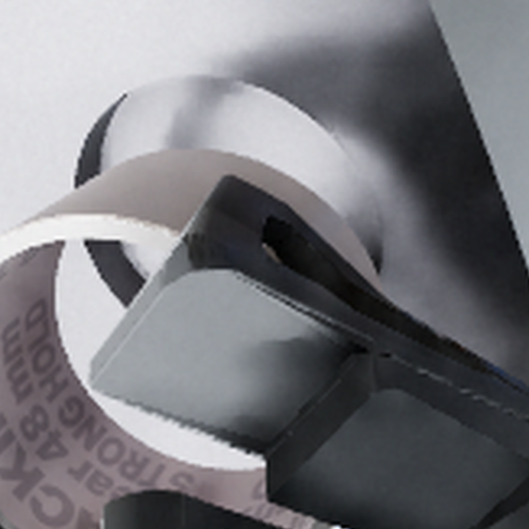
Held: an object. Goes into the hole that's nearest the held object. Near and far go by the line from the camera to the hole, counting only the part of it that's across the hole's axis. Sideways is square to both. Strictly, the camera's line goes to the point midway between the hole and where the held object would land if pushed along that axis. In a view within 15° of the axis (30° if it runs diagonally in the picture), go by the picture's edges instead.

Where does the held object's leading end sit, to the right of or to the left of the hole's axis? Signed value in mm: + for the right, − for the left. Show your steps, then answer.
Leading end at [205, 328], hole at [218, 233]
Gap along the axis ≈ 31.1 mm
Pushed straight in, it lands at [254, 260]
Its miss has a component of 44.5 px to the right
Scale that way ≈ 3.92 px/mm
Offset = 44.5 / 3.92 = 11.4 mm
Answer: 11.4
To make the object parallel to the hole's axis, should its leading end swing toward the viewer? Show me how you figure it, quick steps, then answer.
If it were straight, the object would be seen about 43° from end-on
It's seen about 31° from end-on
Its back end leans 43 - 31 = 12° toward the viewer, so its leading end points away from the viewer
Answer: Yes
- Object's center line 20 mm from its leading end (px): [174, 367]
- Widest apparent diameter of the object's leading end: 367 px
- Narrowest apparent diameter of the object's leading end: 316 px
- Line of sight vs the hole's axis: 38 degrees
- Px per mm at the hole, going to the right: 3.9
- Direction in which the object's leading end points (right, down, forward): [0.36, -0.21, 0.91]
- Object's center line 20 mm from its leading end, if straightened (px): [167, 379]
